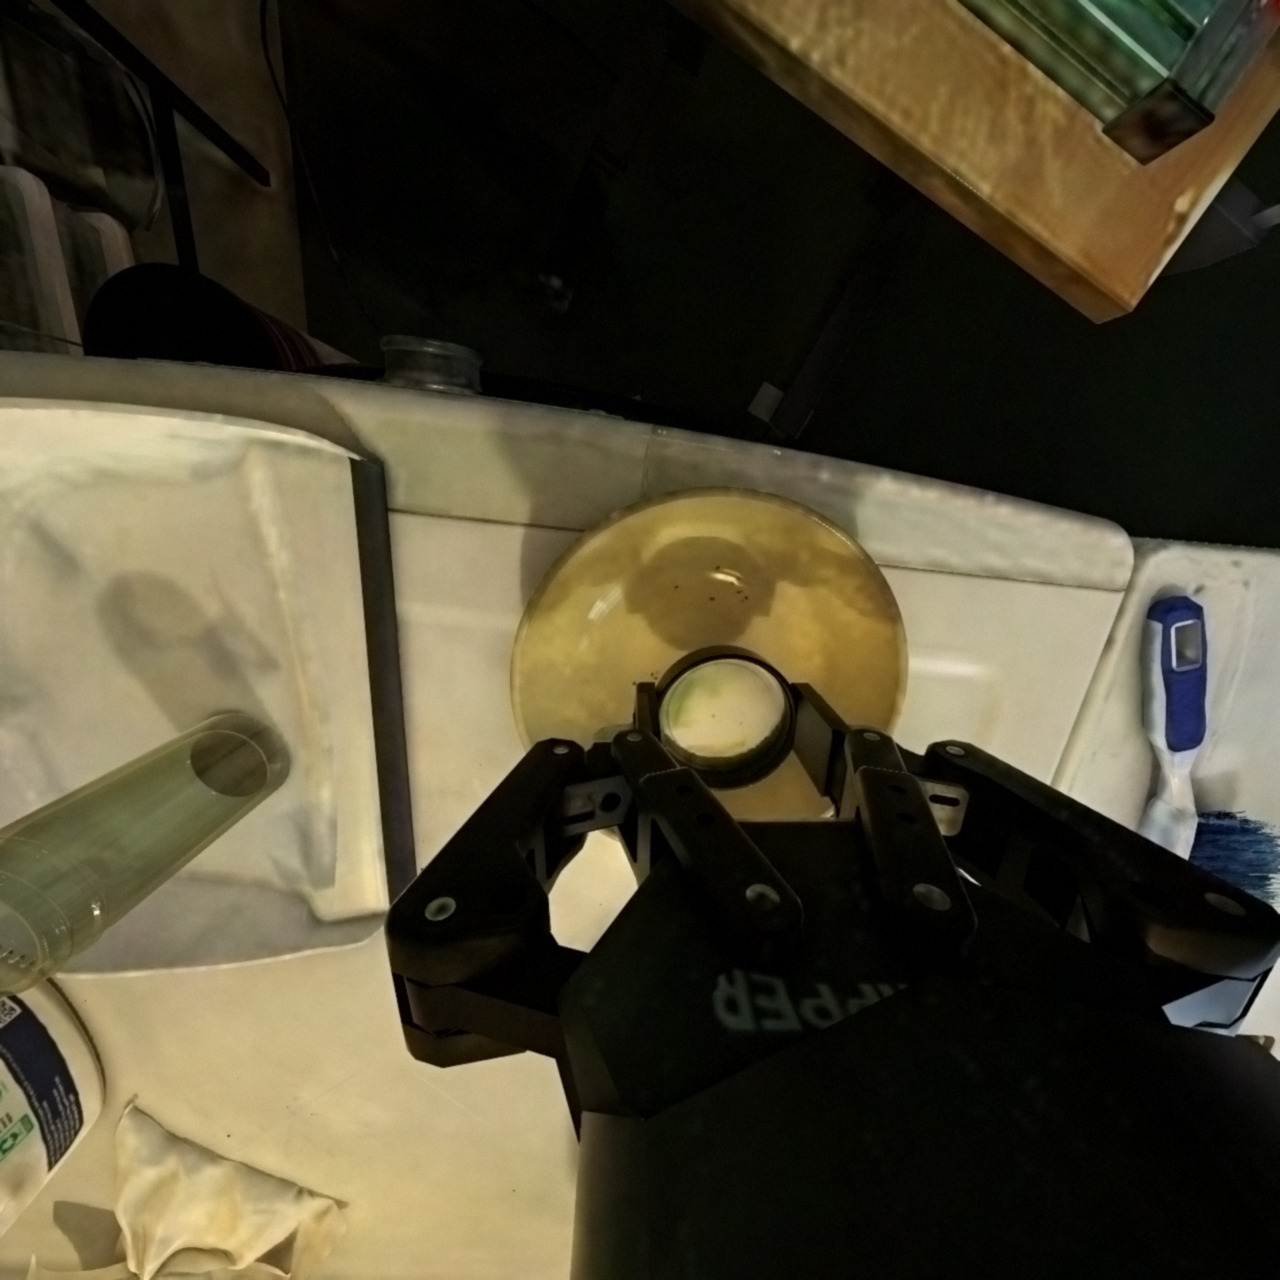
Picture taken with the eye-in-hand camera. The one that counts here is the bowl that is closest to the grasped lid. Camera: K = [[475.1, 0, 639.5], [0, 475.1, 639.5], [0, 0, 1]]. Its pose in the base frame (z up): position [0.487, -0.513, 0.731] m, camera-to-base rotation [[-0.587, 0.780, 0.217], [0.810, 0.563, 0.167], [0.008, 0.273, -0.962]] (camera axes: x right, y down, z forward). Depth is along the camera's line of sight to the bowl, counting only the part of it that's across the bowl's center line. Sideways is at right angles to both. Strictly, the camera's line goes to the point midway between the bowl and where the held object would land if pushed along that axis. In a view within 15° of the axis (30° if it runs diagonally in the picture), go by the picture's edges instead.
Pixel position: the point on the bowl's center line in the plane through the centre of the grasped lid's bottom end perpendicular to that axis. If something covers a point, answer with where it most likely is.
(710, 696)

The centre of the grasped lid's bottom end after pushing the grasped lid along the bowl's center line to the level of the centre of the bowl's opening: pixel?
(717, 707)

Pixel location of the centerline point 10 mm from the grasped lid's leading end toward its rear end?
(724, 722)

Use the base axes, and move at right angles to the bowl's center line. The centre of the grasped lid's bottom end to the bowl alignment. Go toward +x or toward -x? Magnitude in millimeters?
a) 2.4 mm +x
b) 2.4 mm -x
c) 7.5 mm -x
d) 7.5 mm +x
b

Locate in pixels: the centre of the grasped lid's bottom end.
(719, 710)

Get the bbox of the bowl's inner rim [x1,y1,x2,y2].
[519, 495, 899, 853]

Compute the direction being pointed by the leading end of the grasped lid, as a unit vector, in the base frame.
[0.02, -0.02, -1.00]

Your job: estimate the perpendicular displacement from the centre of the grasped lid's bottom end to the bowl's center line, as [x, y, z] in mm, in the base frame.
[-2.4, -6.0, 0.0]

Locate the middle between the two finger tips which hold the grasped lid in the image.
(719, 703)

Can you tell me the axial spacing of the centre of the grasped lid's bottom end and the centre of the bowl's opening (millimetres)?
2.3 mm

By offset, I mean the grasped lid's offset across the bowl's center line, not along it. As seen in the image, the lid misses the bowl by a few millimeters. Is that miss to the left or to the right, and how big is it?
To the right, 1.1 mm

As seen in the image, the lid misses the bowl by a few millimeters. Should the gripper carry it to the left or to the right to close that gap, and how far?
To the left, 1.1 mm

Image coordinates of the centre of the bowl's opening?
(709, 694)

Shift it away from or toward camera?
Toward

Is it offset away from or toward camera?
Away
